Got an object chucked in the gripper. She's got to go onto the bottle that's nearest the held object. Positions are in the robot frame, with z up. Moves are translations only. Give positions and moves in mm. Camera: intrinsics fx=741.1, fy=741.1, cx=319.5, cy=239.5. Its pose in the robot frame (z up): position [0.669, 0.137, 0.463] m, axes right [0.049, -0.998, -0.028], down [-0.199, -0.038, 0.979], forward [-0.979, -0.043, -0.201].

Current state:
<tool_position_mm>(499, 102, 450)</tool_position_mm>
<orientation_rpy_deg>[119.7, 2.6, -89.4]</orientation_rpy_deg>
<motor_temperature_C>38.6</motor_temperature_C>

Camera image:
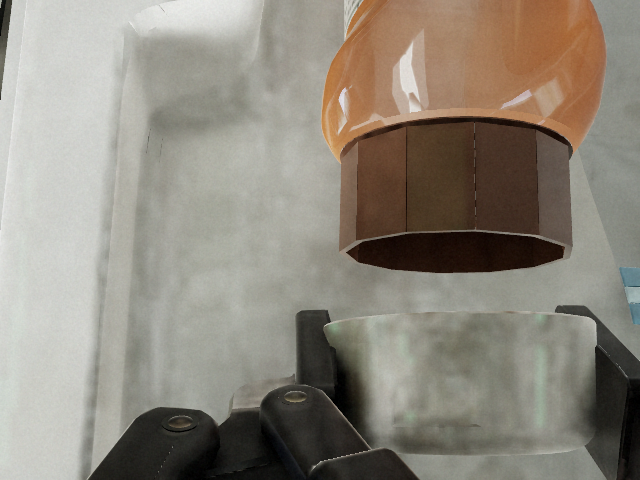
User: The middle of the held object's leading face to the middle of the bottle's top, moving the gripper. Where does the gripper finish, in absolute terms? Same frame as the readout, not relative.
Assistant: (499, 102, 436)
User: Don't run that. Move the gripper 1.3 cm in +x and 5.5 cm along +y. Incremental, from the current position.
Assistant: (13, 55, 0)
